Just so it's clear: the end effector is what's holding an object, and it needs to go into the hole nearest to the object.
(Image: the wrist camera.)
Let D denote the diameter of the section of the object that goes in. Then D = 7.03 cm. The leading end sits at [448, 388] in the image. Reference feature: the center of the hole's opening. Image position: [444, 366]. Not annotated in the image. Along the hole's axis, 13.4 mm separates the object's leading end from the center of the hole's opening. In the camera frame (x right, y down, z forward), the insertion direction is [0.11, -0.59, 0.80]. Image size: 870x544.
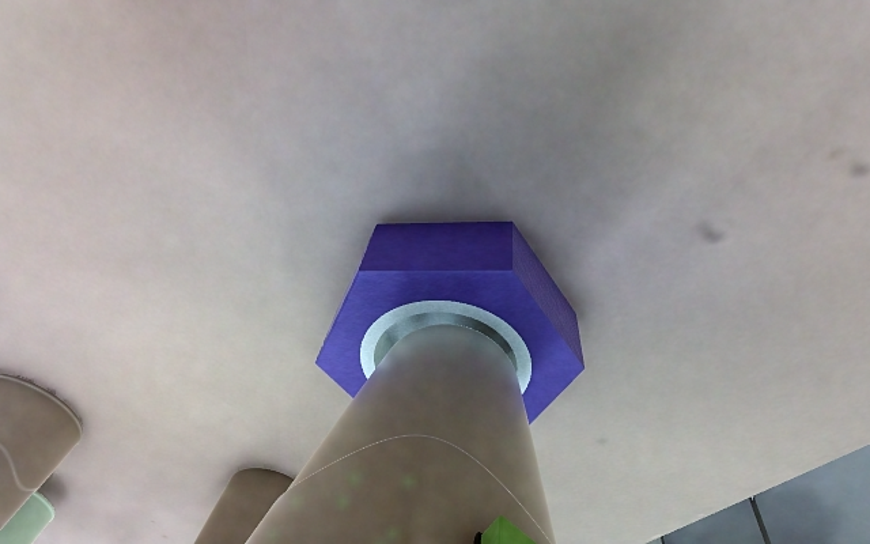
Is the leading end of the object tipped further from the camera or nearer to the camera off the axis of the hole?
Further
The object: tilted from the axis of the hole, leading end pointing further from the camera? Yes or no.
Yes
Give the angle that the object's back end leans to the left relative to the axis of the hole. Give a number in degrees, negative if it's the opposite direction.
+2.5
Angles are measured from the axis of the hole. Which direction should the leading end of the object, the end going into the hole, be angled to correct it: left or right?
left
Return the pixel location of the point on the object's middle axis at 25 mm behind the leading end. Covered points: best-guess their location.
[442, 416]
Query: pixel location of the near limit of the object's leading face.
[457, 323]
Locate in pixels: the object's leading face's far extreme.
[439, 449]
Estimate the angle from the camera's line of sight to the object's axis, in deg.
27.8°
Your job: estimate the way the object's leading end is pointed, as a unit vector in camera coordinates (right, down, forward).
[0.12, -0.25, 0.96]
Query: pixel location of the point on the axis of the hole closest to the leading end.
[441, 387]
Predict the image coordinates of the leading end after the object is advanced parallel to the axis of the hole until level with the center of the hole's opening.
[450, 367]
